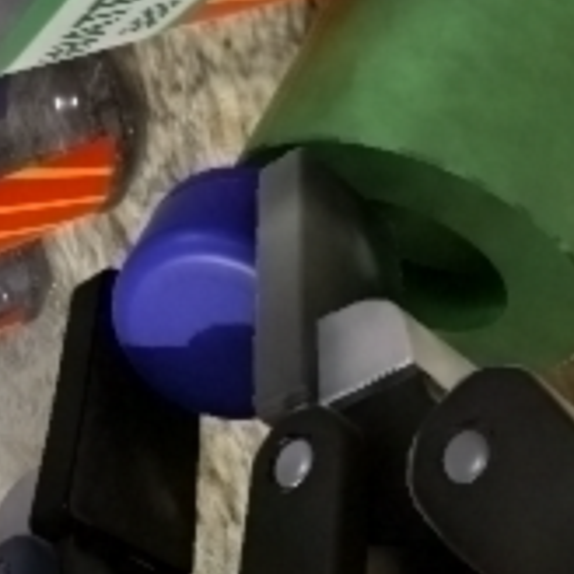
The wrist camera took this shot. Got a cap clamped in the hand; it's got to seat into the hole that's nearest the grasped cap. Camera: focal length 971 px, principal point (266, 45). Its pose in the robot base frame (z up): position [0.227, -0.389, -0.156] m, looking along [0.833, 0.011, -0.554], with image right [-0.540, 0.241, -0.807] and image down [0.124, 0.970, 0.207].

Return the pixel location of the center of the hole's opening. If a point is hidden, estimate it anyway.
(397, 267)
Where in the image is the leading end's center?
(248, 258)
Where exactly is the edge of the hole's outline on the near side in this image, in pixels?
(428, 216)
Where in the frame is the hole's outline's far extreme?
(372, 310)
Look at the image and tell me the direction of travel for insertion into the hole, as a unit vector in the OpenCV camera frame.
[0.40, -0.69, 0.60]
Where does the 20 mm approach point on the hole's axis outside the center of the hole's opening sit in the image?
(350, 387)
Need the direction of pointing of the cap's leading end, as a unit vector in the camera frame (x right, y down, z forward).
[0.23, -0.36, 0.91]
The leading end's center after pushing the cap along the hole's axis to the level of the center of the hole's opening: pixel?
(274, 207)
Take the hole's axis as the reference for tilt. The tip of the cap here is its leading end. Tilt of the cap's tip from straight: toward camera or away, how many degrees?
Away, 28°
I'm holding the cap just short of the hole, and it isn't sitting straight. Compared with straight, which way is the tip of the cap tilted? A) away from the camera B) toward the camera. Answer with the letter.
A
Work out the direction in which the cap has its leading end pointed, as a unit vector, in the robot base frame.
[0.59, -0.28, -0.76]
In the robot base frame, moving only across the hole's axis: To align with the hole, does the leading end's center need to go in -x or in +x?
-x
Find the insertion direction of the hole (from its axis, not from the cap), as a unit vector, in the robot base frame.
[0.20, -0.56, -0.80]
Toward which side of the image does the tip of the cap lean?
Left
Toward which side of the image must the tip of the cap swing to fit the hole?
Right
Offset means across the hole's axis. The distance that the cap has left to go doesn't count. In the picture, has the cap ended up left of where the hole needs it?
Yes
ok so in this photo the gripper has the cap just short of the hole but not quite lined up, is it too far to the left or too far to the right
too far to the left
